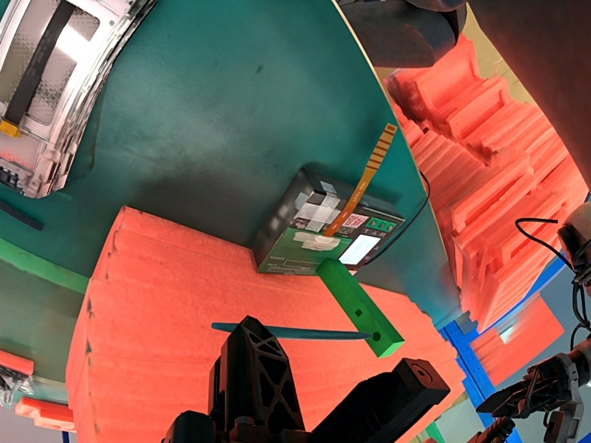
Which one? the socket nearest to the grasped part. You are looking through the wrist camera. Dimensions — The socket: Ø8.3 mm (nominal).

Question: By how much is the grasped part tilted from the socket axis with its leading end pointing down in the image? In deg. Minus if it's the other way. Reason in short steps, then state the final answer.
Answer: Leading end at (372,335)
50 mm back along its center line: (331,335)
If it were straight, that would be at (332,339)
The difference has a component of 4.3 px up in the image
At about 1.48 px/mm, that's 4.3 / 1.48 = 2.9 mm
Its tail end leans asin(2.9 / 50) = 3° that way, so its leading end points down in the image
Answer: 3

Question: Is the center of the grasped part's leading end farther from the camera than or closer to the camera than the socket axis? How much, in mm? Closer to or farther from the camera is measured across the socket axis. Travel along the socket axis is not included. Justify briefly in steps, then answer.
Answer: Leading end at (372,335), socket at (376,336)
Gap along the axis ≈ 5.0 mm
Pushed straight in, it lands at (376,335)
Its miss has a component of 0.2 px farther from the camera
Scale that way ≈ 1.06 px/mm
Offset = 0.2 / 1.06 = 0.2 mm
Answer: 0.2 mm farther
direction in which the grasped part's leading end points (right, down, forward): [0.74, 0.30, 0.61]
